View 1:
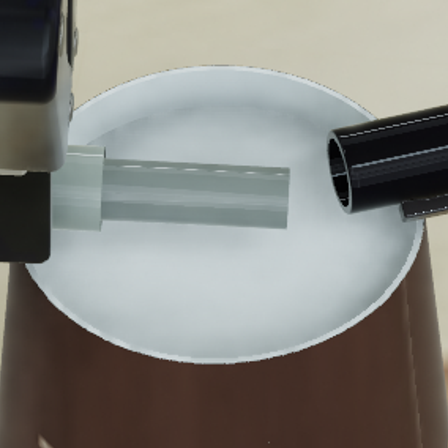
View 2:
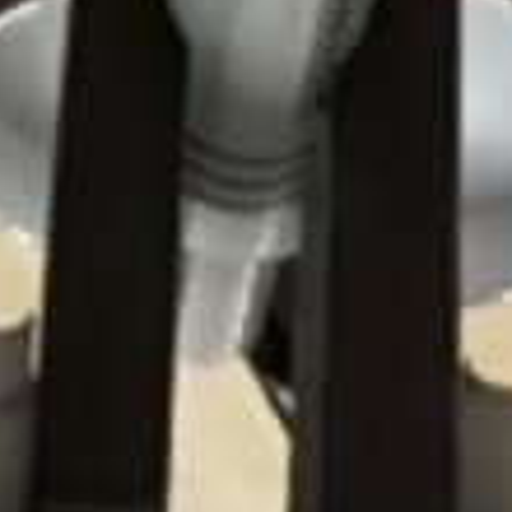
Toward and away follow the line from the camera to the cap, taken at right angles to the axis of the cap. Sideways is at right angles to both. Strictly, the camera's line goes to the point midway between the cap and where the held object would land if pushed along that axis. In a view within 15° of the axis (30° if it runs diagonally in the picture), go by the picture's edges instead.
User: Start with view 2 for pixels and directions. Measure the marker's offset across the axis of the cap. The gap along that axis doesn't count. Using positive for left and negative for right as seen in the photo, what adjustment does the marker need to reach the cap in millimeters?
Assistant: -7.4 mm

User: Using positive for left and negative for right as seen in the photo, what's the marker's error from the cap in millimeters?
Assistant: +7.4 mm

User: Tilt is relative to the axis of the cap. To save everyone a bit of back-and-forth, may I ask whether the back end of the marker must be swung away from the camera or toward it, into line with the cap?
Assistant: Away

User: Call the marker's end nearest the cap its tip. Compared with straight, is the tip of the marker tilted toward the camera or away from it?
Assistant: The tip is tilted 11.4° away from the camera.

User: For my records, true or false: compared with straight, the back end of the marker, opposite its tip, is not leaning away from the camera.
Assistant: True

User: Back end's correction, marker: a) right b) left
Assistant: b
